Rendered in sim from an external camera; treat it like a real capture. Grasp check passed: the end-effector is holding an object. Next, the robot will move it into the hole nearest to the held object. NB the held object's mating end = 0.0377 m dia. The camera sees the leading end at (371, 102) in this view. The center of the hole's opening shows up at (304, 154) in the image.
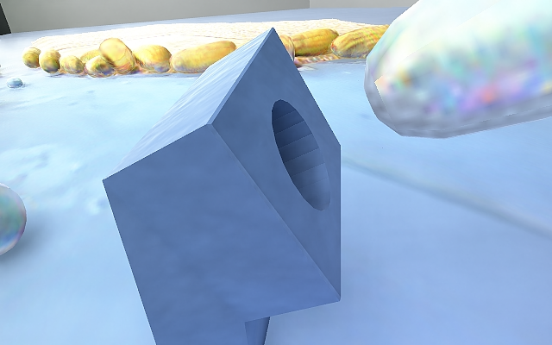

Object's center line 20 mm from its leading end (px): (442, 69)
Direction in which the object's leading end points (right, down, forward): [-0.83, 0.36, 0.42]
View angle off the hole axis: 71°
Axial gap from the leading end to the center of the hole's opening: 26.0 mm
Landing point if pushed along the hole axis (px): (294, 137)
